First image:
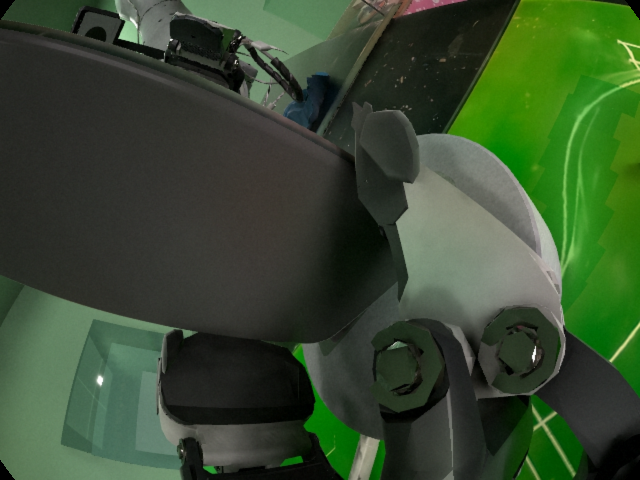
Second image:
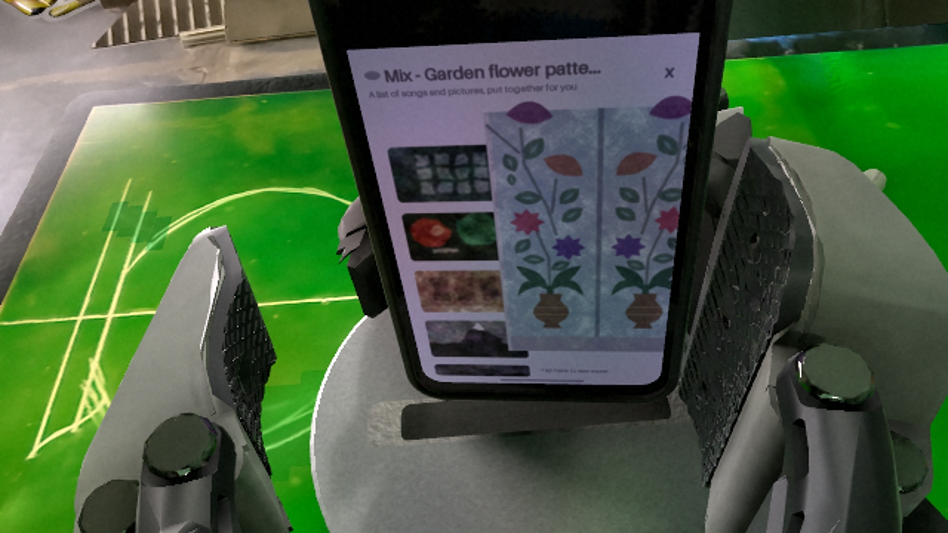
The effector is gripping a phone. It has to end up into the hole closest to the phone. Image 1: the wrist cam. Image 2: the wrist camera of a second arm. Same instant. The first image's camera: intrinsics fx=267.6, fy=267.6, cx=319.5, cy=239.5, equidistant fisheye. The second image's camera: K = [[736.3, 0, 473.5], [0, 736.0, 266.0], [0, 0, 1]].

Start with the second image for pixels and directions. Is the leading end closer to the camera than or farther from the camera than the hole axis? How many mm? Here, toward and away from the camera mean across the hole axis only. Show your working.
The second image: leading end at [540, 390], hole at [534, 411]
The first image: leading end at [375, 289], hole at [376, 276]
Let g be the gap along the axis, d the offset away from the second image's camera, and s the offset to the right in the second image
s ≈ 1.6 mm
In the second image it looks 6.3 mm out along the axis: 0.5 g + 0.86 d - 0.01 s = 6.3
In the first image it looks -1.1 mm out along the axis: 0.75 g - 0.52 d + 0.41 s = -1.1
Solving: g = 2.0 mm, d = 6.2 mm
=> farther, 6.2 mm
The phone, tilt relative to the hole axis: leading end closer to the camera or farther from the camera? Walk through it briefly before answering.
Leading end at [540, 390]
50 mm back along its center line: [533, 270]
If it were straight, that would be at [544, 283]
The difference has a component of 13.3 px farther from the camera
At about 3.02 px/mm, that's 13.3 / 3.02 = 4.4 mm
Its rear end leans asin(4.4 / 50) = 5° that way, so its leading end points closer to the camera
=> closer
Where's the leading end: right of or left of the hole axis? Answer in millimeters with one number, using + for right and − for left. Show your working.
Leading end at [540, 390], hole at [534, 411]
Gap along the axis ≈ 1.9 mm
Pushed straight in, it lands at [540, 393]
Its miss has a component of 5.5 px right
Scale that way ≈ 3.35 px/mm
Offset = 5.5 / 3.35 = 1.6 mm
=> 1.6
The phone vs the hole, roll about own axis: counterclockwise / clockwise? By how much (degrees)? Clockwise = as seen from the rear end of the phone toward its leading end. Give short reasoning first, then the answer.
Across its leading end, its midline runs from [432, 388] to [653, 392]
Matched to the hole, that would run from [431, 402] to [651, 378]
So it's rolled about 9° clockwise
=> clockwise, 9°
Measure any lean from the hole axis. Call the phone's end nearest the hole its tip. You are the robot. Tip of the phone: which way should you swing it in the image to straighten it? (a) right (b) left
b
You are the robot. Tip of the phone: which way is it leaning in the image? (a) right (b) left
a
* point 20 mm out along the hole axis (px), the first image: [338, 265]
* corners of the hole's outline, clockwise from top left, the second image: [400, 404], [663, 383], [673, 418], [400, 440]
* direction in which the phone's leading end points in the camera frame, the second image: [0.10, 0.72, 0.68]
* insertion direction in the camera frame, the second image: [0.05, 0.66, 0.75]
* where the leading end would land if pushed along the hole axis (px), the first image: [379, 290]
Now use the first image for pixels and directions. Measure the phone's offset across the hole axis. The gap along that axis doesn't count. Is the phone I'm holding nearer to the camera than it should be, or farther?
It's nearer than it should be.
